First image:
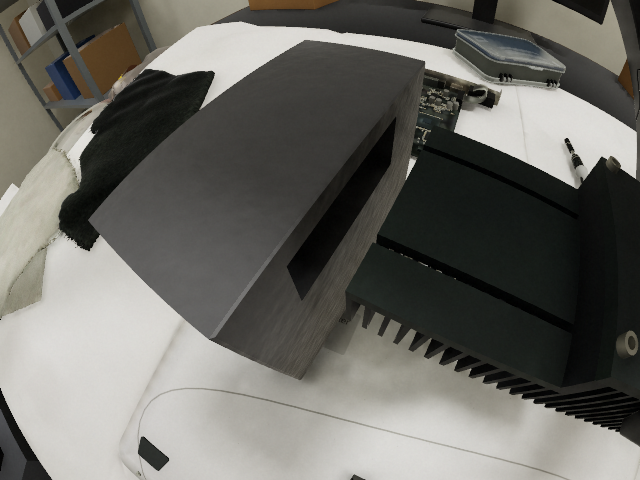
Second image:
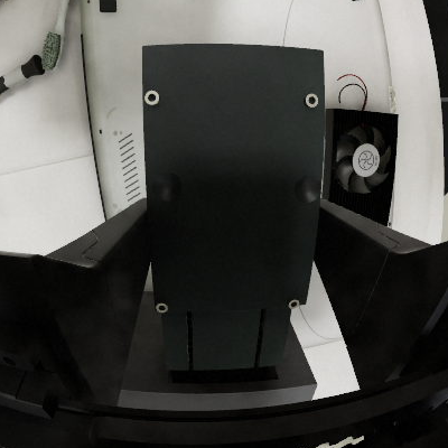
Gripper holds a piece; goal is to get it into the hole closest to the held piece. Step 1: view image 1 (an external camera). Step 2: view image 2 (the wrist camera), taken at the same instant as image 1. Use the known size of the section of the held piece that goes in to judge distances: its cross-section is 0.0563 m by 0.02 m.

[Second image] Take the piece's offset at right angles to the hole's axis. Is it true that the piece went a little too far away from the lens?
No
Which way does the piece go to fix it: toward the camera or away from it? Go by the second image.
Away from the camera, 2 mm.
